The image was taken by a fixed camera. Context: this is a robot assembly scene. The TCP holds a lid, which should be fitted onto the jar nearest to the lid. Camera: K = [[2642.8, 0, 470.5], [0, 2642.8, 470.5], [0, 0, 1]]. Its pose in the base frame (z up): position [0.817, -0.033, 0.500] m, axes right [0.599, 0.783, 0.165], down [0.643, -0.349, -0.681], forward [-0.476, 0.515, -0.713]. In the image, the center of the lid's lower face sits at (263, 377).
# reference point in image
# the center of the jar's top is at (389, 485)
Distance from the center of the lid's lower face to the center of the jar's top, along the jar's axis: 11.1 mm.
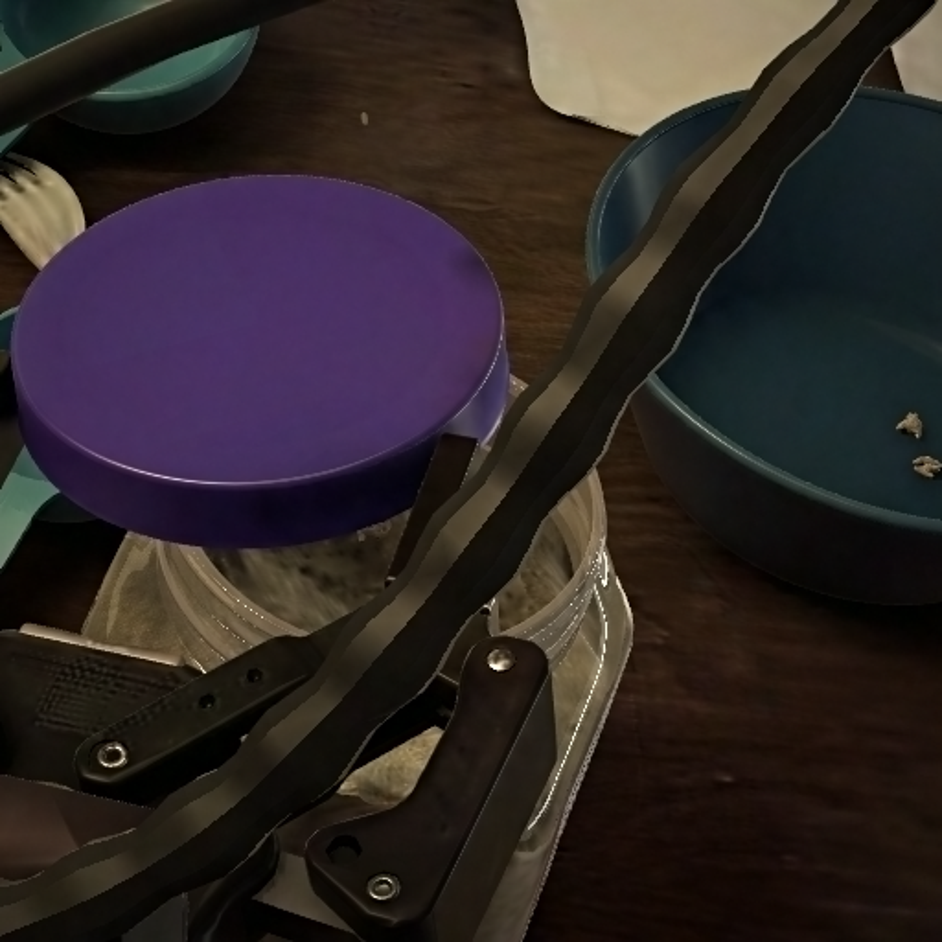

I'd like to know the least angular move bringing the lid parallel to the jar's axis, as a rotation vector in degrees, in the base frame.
[-6, 10, 0]

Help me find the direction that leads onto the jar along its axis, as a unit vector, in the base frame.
[0.00, 0.00, -1.00]

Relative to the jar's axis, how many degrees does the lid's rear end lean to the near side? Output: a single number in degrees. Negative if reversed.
-2.8

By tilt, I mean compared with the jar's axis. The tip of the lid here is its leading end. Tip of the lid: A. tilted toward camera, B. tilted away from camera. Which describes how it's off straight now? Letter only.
A

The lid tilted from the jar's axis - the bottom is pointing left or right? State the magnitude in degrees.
11.3° right

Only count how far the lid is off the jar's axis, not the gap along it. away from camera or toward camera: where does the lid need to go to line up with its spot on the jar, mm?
toward camera, 11.6 mm

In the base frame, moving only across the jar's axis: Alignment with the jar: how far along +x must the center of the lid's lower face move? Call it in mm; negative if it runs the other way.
27.2

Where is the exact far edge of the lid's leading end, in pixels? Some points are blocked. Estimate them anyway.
(298, 227)

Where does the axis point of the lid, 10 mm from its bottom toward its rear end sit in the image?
(259, 337)

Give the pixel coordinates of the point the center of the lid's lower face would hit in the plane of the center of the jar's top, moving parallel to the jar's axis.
(257, 417)
